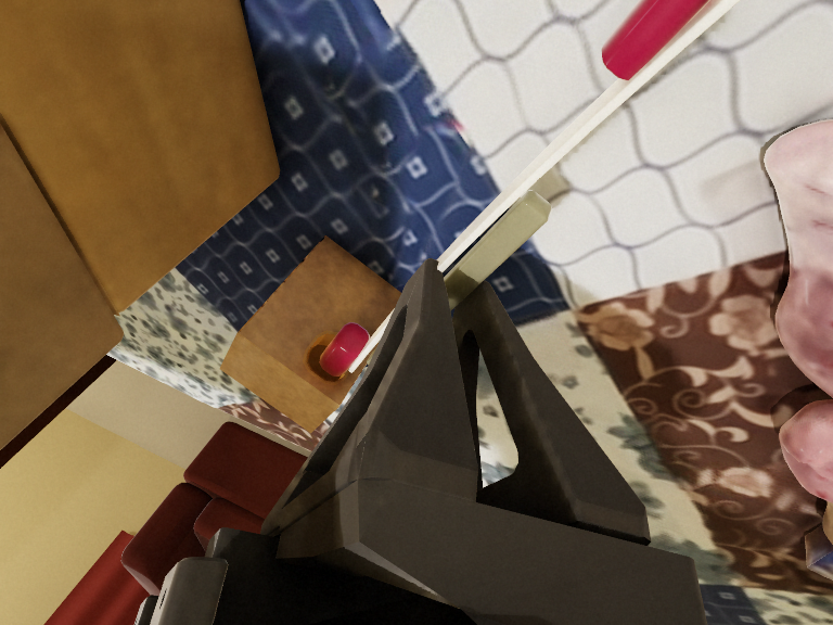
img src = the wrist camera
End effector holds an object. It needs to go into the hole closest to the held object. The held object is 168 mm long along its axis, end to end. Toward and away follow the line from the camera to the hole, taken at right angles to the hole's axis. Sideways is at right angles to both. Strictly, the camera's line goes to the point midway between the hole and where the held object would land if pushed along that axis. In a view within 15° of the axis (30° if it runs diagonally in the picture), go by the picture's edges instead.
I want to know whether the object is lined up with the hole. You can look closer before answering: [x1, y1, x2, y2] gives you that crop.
[280, 290, 420, 430]
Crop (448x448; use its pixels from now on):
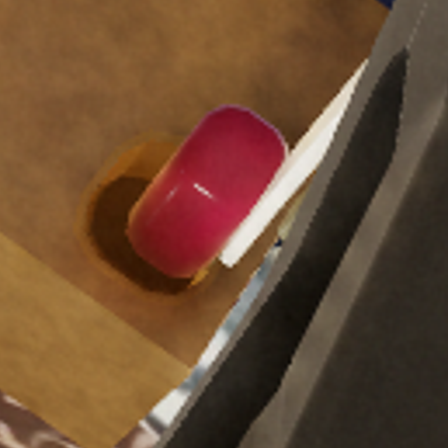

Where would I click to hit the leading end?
x=175, y=227

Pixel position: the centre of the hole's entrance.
x=162, y=215

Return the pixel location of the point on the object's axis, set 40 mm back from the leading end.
x=314, y=73

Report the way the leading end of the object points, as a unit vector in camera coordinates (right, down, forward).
[-0.47, 0.46, 0.75]

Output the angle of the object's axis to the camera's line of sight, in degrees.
32°

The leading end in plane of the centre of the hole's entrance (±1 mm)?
Yes

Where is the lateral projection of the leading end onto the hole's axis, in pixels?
x=163, y=214

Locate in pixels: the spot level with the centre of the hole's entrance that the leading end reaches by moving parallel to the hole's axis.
x=174, y=228

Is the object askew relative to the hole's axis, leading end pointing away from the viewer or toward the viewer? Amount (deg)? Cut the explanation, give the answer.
Toward, 1°

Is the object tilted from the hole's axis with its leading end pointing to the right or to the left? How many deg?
0°
